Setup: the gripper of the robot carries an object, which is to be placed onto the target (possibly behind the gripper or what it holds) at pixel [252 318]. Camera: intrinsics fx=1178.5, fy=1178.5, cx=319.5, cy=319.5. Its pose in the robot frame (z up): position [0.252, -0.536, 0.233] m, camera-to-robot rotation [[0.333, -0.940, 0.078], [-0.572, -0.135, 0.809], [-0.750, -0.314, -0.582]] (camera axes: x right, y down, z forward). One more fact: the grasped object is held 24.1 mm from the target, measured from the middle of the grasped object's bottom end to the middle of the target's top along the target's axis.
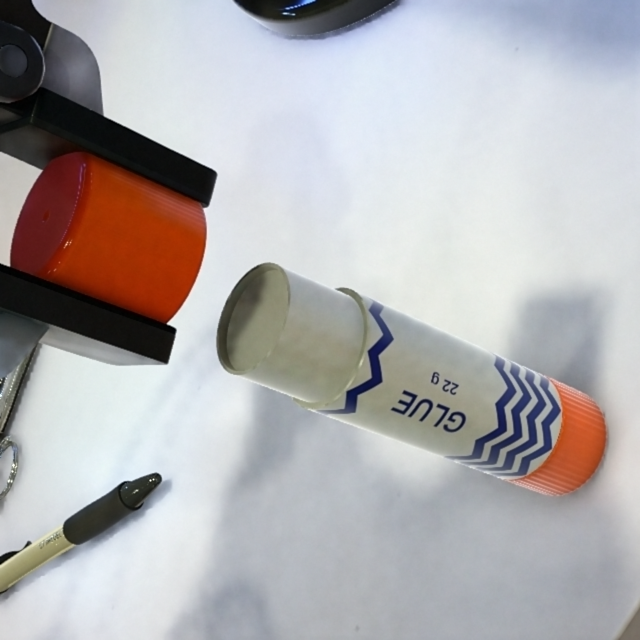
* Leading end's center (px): (164, 265)
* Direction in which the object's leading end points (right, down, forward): [0.75, 0.32, 0.58]
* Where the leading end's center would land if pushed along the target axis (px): (266, 307)
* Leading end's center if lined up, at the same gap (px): (150, 277)

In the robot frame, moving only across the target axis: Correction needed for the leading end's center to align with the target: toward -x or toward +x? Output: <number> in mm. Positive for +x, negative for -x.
-2.7
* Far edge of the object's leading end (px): (133, 253)

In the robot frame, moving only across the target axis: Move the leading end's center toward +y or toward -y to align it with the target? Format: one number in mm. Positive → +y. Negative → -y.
3.5
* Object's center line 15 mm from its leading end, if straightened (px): (93, 236)

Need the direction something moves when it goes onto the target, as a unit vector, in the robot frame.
[0.00, 0.00, -1.00]

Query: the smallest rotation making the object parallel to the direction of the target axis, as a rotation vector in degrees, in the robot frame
[0, 0, 0]
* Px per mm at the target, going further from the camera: 2.7

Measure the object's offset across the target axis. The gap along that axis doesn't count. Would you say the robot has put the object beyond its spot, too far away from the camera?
No

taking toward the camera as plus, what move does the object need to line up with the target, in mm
-3.3 mm
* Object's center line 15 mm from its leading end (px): (93, 236)
